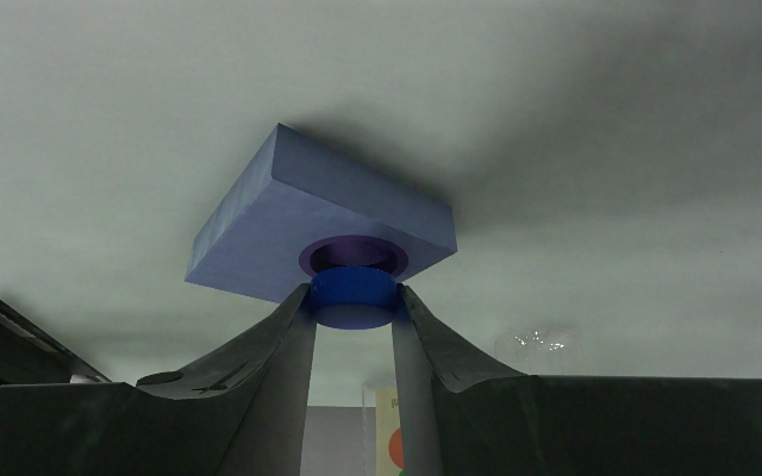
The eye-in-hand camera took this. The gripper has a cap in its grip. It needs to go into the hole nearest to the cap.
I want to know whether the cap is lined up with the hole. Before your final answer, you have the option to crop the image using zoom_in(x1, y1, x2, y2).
zoom_in(210, 180, 410, 380)
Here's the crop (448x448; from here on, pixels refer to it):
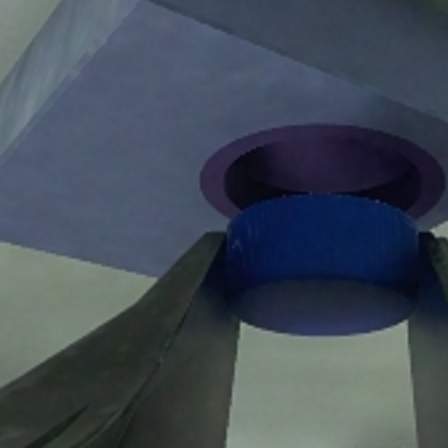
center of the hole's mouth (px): (323,188)
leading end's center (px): (323,234)
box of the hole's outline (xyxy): [222, 136, 423, 230]
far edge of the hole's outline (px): (323,230)
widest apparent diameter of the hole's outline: 201 px
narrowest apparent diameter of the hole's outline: 93 px
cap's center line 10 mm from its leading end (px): (322,295)
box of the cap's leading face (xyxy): [226, 193, 420, 269]
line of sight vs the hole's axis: 62°
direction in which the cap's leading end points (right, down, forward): [-0.01, -0.87, 0.49]
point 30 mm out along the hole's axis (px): (321,366)
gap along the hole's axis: 10 mm
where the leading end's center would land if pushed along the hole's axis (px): (324,181)
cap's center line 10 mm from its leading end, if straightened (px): (323,294)
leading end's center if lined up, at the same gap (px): (322,241)
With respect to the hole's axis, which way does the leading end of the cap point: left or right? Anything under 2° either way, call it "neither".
neither
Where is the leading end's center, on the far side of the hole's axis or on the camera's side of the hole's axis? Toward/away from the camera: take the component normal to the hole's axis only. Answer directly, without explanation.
camera's side
